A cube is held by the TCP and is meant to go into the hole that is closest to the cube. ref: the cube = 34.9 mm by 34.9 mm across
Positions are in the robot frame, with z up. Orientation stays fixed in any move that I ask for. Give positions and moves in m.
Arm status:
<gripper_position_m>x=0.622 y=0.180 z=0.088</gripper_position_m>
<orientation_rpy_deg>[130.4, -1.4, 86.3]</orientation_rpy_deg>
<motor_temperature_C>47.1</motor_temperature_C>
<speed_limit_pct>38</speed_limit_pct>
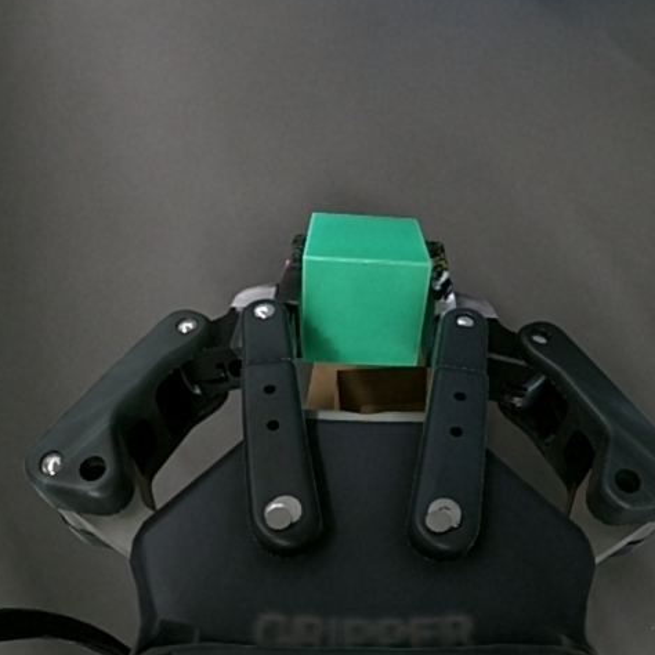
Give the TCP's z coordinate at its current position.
0.088 m

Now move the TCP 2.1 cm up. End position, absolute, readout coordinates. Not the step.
x=0.622 y=0.180 z=0.109
